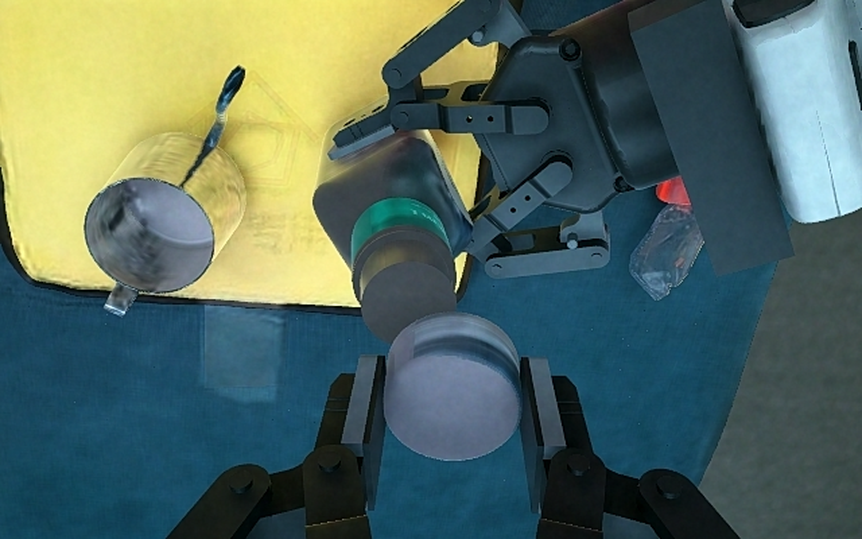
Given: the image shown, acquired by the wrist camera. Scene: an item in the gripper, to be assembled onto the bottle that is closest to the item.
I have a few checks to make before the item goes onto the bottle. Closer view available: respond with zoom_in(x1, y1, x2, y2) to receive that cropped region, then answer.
zoom_in(330, 170, 610, 450)
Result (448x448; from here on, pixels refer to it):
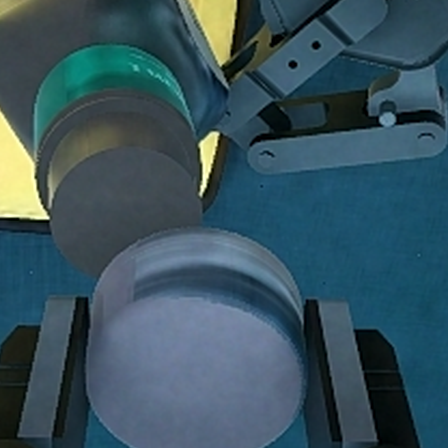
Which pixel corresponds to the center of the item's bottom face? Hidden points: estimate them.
(196,314)
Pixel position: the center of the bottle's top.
(126,217)
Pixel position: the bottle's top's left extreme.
(50,231)
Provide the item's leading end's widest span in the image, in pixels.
210 px
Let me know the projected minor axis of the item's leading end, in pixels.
168 px
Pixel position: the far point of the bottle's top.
(139,282)
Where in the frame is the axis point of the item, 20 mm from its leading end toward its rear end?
(195,385)
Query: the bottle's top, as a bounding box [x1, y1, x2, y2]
[49, 146, 202, 283]
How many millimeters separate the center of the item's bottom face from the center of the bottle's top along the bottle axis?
26.6 mm
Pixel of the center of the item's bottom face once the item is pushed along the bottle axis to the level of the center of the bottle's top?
(180,244)
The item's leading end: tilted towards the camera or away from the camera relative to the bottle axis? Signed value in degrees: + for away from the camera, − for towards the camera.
-3
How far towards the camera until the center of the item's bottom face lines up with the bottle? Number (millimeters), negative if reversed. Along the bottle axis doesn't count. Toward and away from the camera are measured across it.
8.7
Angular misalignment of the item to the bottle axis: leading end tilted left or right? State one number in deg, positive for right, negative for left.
8
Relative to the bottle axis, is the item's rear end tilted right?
no
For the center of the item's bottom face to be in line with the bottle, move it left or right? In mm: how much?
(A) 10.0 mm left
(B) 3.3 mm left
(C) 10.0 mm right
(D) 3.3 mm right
A
